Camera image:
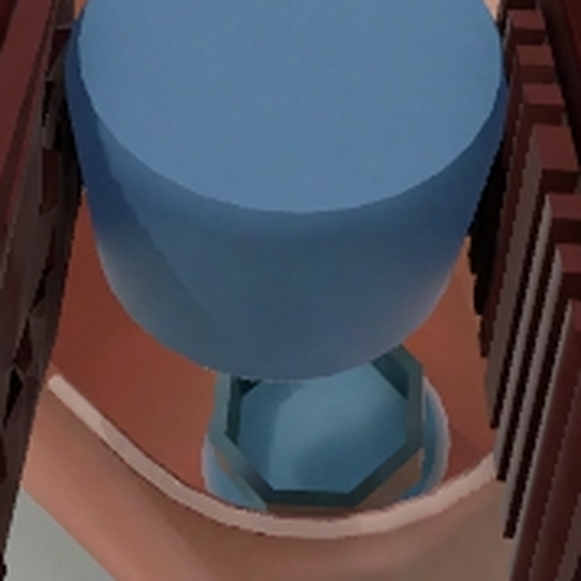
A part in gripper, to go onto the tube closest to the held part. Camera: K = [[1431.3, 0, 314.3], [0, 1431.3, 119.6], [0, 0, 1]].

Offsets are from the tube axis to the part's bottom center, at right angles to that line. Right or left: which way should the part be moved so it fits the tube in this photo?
right
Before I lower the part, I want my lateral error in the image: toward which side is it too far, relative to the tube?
The left.
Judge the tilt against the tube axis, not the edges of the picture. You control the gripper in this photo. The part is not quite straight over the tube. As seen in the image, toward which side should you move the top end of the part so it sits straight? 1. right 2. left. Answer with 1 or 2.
2
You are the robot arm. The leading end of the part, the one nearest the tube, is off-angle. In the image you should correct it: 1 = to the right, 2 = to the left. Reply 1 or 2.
1
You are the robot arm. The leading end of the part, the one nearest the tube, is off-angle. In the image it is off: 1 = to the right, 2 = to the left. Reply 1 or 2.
2
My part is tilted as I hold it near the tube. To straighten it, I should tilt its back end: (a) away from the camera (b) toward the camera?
b
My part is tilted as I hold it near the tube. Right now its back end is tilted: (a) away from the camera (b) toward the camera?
a
